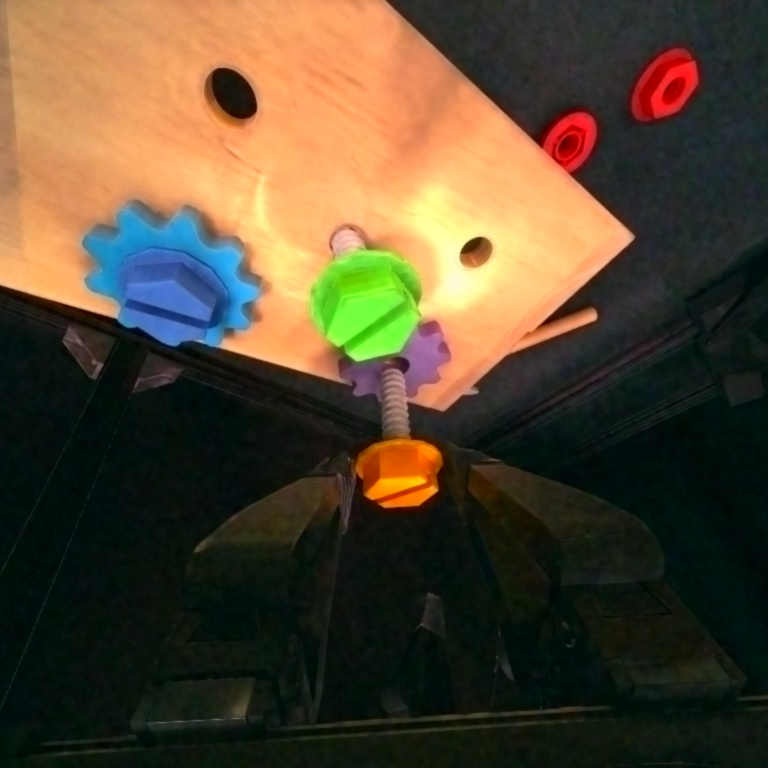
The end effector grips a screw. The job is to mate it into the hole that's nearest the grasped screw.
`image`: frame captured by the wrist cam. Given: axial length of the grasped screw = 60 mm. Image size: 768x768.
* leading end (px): [391, 375]
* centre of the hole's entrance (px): [395, 367]
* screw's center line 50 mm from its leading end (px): [398, 469]
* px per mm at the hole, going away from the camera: 1.4
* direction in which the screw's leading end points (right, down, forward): [-0.04, -0.73, 0.68]
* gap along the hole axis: 2 mm
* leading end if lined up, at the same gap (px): [396, 370]
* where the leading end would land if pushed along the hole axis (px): [390, 372]
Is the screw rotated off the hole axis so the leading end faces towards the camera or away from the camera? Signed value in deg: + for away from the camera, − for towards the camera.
3
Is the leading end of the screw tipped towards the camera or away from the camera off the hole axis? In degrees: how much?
away, 3°
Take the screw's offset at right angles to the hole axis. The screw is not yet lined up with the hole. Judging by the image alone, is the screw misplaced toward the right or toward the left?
Toward the left
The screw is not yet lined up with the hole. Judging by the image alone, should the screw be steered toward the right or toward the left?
Toward the right
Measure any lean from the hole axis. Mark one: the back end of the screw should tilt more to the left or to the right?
right
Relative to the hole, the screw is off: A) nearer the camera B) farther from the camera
B
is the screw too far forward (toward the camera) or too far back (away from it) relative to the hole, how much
too far back, 3 mm
